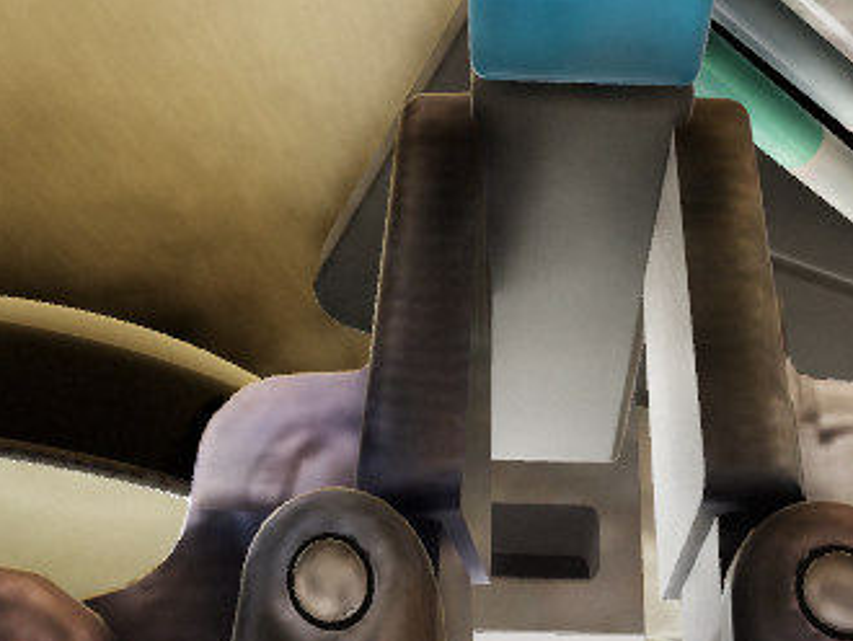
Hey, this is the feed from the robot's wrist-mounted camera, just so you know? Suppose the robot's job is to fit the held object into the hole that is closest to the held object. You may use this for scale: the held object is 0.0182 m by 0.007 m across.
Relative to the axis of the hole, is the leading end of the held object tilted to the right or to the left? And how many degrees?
0°
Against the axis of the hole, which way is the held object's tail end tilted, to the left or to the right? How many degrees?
0°
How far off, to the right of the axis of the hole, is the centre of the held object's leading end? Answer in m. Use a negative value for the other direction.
0.0025
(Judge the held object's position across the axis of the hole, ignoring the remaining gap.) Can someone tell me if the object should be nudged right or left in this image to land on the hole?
It should be nudged left.
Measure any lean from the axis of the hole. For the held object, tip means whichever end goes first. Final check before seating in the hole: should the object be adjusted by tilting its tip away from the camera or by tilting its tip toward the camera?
It should be adjusted by tilting its tip 5° away from the camera.
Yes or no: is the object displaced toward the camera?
No
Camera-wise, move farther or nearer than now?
Nearer
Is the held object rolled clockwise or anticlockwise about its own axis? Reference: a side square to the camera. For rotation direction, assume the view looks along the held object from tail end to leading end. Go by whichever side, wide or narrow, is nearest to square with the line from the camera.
anticlockwise
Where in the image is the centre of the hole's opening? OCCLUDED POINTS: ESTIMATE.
[525, 540]
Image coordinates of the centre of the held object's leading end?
[549, 441]
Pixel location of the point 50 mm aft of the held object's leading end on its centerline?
[575, 158]
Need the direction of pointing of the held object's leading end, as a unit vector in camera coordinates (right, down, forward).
[-0.03, 0.60, 0.80]
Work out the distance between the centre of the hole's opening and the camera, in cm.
16.0 cm
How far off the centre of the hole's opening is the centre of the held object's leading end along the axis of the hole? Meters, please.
0.0341 m
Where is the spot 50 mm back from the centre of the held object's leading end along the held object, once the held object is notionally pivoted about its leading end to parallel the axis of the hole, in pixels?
[569, 192]
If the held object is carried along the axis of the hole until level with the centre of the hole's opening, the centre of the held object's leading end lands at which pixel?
[541, 534]
